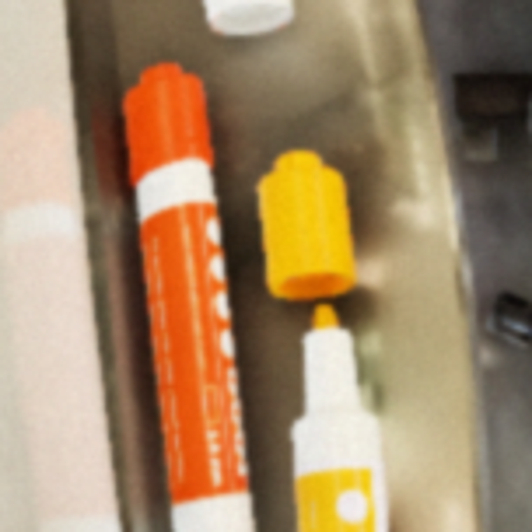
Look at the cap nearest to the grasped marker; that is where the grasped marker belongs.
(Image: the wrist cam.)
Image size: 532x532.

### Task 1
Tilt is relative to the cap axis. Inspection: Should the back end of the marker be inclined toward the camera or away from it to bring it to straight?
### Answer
The back end should be inclined 5° away from the camera.
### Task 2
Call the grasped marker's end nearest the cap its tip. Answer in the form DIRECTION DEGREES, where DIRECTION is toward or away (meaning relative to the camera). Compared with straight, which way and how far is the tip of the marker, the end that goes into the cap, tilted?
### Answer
away 5
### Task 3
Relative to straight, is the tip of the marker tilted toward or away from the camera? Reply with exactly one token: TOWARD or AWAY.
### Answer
AWAY
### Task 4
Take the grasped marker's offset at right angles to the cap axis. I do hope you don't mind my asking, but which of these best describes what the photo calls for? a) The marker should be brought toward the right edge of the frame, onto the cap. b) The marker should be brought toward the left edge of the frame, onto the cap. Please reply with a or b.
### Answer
b
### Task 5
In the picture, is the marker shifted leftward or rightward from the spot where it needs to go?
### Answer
It's shifted rightward.
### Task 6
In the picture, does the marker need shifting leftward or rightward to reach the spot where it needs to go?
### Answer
It needs shifting leftward.
